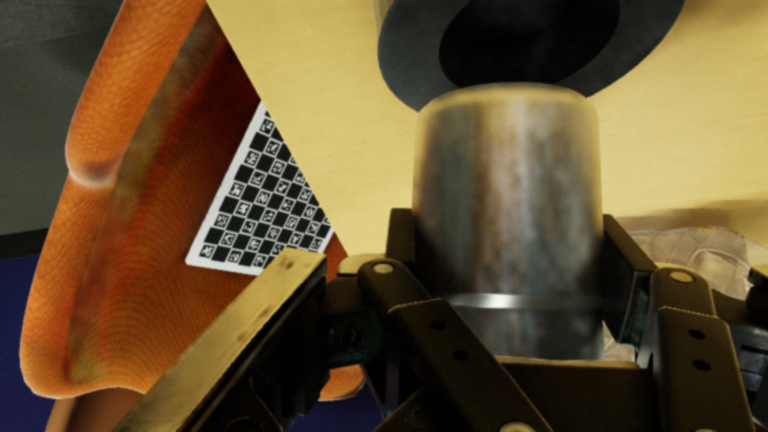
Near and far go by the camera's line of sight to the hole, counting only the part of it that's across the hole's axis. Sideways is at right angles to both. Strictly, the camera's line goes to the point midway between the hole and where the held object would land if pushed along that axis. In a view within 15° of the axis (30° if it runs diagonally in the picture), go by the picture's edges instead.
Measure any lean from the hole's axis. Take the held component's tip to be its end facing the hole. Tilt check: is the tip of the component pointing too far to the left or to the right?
right
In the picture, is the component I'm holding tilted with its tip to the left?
No
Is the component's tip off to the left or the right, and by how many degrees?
The right, 13°
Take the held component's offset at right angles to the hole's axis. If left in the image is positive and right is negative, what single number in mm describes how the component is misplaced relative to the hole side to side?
+11.5 mm
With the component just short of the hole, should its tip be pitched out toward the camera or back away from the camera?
Back away from the camera
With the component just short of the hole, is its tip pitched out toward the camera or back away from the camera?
Out toward the camera
